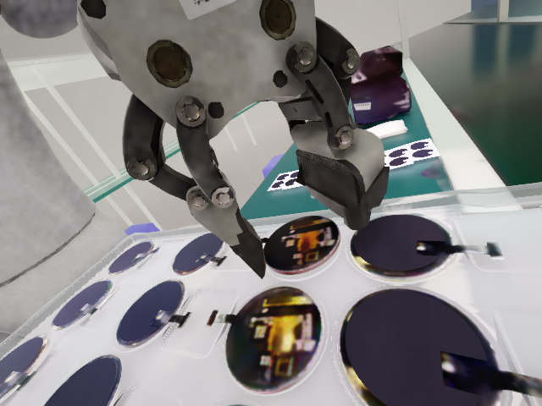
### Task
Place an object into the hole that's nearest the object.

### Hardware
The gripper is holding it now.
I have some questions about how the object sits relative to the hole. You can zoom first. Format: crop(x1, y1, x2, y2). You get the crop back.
crop(240, 190, 400, 350)
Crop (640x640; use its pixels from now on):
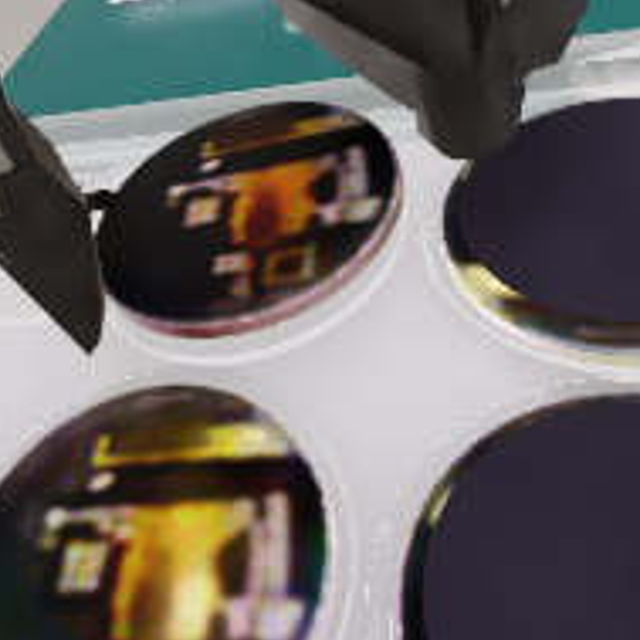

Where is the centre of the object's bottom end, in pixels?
(245, 214)

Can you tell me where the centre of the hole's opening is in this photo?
(242, 226)

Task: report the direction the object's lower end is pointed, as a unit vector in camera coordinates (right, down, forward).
[0.40, 0.81, 0.43]

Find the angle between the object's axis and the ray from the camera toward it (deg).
53 degrees

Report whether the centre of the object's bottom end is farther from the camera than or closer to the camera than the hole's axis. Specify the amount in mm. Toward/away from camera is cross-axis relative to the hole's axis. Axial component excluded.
Closer, 6.1 mm

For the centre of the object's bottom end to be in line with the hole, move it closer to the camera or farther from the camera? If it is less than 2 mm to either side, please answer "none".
Farther
